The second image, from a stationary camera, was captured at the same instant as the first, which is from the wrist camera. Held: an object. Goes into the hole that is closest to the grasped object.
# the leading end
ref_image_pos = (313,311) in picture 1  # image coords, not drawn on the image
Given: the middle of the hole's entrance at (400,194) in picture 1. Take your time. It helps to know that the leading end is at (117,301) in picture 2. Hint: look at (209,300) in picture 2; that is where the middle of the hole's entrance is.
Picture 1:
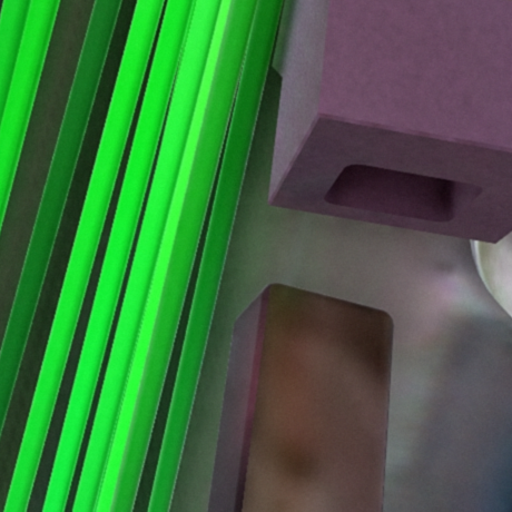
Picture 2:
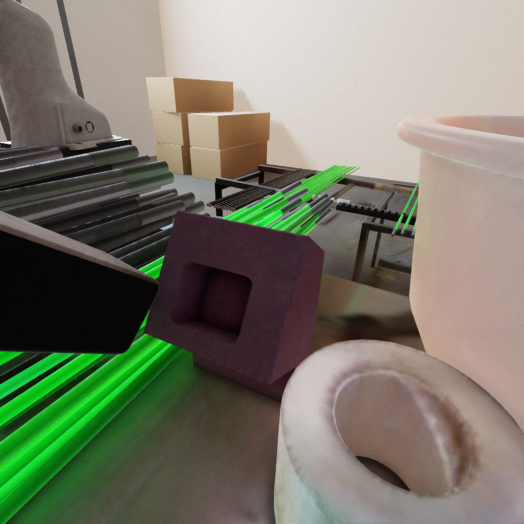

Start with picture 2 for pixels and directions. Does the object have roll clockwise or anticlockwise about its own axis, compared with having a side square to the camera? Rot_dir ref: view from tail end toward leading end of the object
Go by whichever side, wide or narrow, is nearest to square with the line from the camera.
Clockwise
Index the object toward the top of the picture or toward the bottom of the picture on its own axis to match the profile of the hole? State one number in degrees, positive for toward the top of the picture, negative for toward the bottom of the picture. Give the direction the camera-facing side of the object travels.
8.4
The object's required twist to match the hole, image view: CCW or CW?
CCW
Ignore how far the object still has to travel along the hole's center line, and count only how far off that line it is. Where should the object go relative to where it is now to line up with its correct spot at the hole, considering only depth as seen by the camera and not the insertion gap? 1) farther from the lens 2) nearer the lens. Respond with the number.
2
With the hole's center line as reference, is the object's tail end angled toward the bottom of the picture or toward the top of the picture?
Up
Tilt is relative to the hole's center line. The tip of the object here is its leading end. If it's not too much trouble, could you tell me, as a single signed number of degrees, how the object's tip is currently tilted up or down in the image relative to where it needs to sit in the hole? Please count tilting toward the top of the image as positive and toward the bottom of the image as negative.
-8.9°
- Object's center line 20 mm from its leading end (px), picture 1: (303,409)
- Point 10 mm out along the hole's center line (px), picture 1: (397,241)
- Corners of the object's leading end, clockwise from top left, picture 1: (269,275), (396,308), (352,344), (234,314)
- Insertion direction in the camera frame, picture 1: [0.10, -0.93, 0.36]
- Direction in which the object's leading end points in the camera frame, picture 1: [0.10, -0.86, 0.50]
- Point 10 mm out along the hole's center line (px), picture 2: (193,300)
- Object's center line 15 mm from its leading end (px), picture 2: (71,290)
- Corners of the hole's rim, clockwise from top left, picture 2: (185,259), (253,278), (235,346), (168,321)
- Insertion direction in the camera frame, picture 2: [0.36, 0.13, 0.93]
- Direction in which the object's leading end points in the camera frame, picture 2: [0.34, 0.28, 0.90]
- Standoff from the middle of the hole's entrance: 26 mm
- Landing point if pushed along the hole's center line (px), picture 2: (172,302)
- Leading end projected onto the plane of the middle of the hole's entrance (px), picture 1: (325,190)
